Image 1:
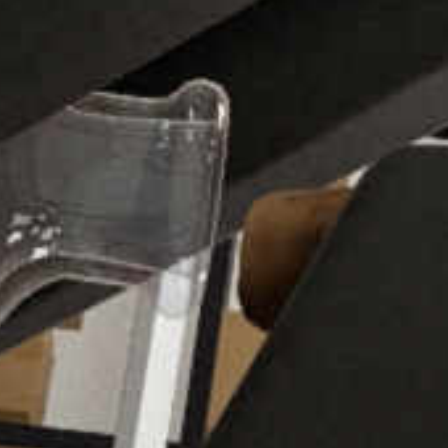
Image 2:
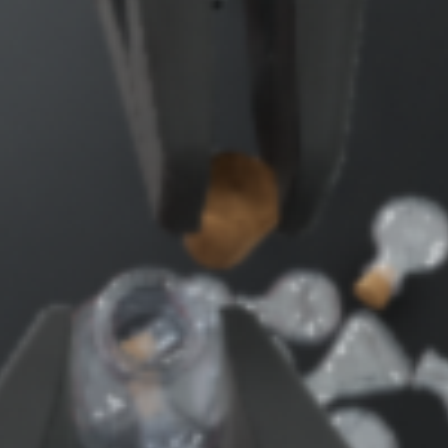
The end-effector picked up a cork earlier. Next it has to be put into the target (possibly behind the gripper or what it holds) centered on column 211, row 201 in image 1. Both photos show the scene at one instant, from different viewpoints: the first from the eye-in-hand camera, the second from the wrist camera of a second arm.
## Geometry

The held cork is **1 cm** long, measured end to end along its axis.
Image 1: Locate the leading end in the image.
(245, 257)
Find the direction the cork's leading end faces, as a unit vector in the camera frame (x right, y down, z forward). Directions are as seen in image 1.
[-0.97, -0.06, 0.22]
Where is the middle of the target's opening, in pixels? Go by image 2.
(149, 318)
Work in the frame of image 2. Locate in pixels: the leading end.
(212, 246)
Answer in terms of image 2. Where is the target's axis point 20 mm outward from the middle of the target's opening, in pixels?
(151, 218)
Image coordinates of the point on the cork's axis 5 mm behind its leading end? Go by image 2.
(227, 216)
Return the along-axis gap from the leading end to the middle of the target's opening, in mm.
2.0 mm
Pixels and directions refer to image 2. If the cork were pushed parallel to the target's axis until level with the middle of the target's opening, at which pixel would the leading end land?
(211, 256)
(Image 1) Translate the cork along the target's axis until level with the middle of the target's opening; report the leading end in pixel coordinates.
(197, 251)
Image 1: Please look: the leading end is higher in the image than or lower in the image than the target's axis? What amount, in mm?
Lower, 2.1 mm
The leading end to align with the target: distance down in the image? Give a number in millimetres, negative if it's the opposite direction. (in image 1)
-2.1
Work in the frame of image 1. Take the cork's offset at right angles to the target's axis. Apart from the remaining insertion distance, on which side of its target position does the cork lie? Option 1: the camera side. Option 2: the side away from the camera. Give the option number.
1
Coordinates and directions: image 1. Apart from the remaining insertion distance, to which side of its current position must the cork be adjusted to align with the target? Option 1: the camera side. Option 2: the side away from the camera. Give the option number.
2
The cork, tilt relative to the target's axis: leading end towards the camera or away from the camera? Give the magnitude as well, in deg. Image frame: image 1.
Away, 14 degrees
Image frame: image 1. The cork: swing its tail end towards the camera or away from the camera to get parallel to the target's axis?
Away
